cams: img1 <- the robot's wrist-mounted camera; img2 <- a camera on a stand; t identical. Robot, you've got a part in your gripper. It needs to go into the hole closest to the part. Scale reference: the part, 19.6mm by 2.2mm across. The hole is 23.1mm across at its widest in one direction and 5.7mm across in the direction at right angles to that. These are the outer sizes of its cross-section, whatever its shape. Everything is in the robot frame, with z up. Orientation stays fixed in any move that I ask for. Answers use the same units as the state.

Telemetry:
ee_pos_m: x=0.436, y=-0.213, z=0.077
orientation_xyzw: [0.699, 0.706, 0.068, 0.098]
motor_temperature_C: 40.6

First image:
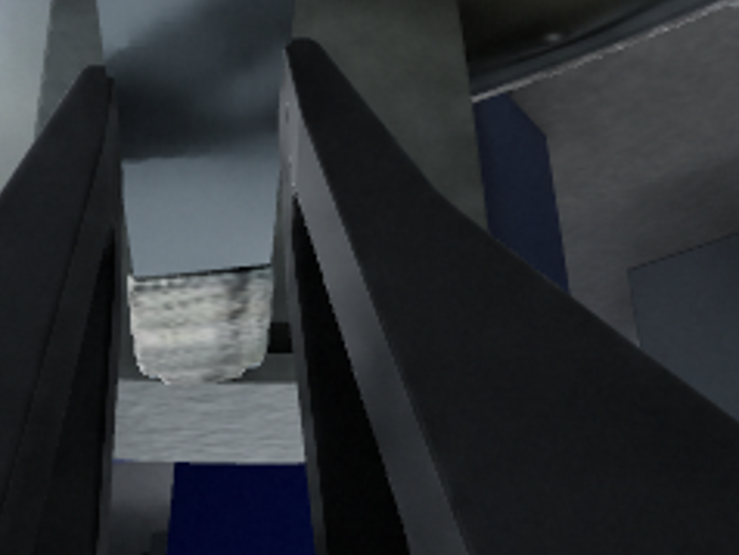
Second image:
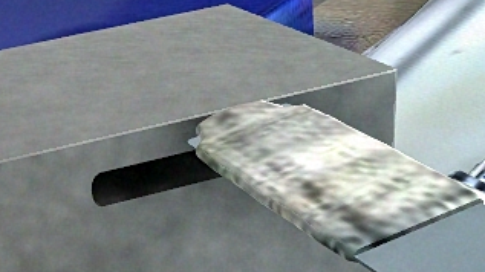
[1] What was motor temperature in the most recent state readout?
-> 40.6 C
